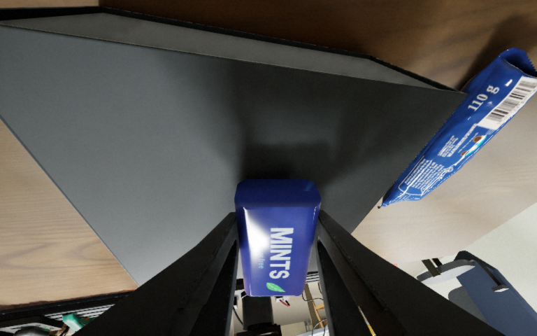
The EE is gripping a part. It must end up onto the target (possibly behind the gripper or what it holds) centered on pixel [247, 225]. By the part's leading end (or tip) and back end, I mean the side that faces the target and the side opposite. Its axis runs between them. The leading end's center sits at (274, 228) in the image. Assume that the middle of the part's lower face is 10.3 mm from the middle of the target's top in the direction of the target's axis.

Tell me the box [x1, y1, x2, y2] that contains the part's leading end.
[242, 178, 309, 265]
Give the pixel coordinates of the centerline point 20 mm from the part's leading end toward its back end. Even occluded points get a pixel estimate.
(276, 258)
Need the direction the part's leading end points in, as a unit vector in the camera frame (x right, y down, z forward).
[-0.01, -0.51, 0.86]
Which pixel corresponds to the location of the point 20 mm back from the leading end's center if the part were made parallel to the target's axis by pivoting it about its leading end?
(280, 261)
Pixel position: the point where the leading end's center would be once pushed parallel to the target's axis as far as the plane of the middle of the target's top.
(272, 215)
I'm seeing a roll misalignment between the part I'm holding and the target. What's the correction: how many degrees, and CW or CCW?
8° CW
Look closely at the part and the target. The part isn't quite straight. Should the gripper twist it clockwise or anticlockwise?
clockwise
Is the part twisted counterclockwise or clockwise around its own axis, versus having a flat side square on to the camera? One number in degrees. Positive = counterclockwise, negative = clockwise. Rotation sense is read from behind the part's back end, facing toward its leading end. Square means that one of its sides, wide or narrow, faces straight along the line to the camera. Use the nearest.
-3
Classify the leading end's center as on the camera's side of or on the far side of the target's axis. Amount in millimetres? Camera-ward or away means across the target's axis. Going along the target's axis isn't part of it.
camera's side, 8.0 mm
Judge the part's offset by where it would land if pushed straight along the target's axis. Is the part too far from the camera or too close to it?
Too close to the camera, by 8.0 mm.
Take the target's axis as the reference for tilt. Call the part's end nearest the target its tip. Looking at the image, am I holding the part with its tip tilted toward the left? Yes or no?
No
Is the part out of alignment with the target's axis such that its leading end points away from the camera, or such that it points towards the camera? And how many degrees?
away, 12 deg
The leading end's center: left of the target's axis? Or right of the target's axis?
right
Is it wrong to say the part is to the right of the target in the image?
No
